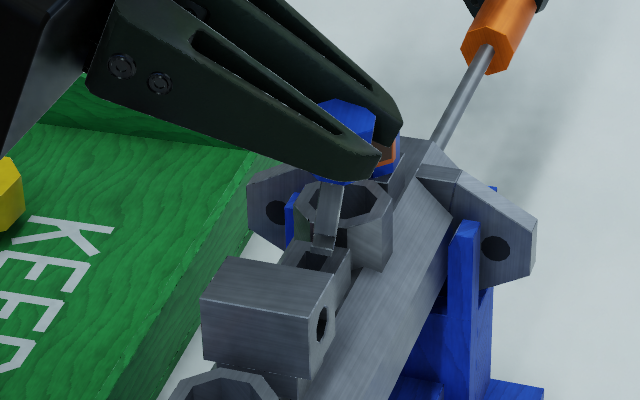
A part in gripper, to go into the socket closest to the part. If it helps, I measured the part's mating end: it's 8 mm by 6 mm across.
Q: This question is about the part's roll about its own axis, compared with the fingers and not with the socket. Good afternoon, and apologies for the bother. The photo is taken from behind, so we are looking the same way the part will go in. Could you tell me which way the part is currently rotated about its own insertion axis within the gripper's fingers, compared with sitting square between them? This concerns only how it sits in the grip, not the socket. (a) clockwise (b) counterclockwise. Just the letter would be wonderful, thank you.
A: b

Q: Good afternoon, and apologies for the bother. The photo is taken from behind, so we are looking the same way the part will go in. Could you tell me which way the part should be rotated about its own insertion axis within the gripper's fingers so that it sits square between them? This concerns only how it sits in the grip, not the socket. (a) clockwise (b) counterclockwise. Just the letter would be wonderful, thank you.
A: a

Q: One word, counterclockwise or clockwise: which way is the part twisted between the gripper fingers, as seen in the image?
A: counterclockwise

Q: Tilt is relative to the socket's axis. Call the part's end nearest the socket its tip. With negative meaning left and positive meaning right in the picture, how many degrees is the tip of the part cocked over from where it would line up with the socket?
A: -8°

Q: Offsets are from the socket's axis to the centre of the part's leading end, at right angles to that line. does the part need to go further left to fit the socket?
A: yes

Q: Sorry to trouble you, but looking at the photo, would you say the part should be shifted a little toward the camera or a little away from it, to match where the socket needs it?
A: away

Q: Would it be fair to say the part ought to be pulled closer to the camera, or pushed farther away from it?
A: pushed

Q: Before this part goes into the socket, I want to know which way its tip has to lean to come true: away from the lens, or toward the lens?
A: Toward the lens

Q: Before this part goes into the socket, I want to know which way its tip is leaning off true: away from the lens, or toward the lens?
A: Away from the lens

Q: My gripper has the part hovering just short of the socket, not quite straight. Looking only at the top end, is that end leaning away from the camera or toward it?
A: Toward the camera.

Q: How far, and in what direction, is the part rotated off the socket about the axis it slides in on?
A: 10 degrees counterclockwise
